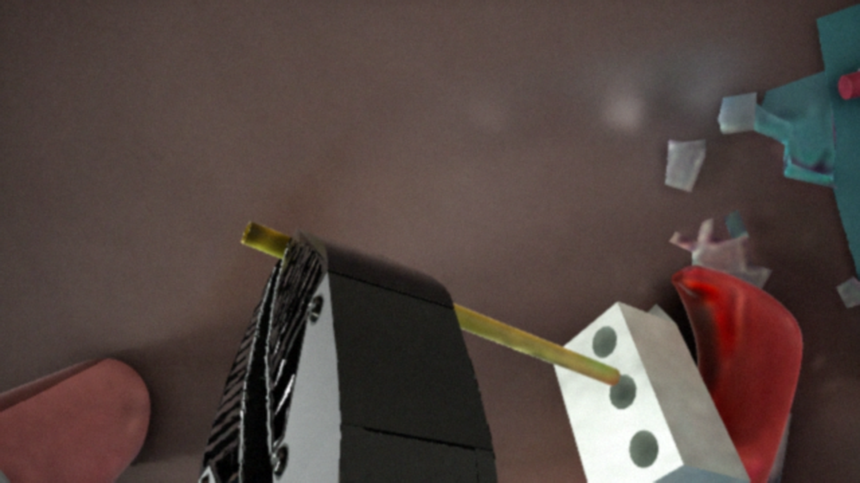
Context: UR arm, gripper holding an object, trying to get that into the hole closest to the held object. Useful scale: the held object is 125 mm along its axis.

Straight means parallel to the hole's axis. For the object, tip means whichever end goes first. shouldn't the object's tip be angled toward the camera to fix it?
no

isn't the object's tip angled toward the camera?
yes
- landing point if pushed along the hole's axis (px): x=631, y=382
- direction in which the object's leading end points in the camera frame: [0.84, 0.37, 0.40]
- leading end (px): x=613, y=377
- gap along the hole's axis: 8.5 mm
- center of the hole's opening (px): x=622, y=391

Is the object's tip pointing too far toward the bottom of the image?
Yes
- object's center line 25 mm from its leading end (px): x=555, y=354
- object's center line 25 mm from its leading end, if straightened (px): x=556, y=358

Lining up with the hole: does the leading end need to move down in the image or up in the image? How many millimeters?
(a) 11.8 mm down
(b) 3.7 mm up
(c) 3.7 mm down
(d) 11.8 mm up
c

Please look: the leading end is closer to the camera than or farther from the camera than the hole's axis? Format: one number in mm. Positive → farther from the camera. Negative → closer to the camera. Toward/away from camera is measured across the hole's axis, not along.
-2.8

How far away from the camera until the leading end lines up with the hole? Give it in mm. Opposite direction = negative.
2.8
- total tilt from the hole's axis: 4°
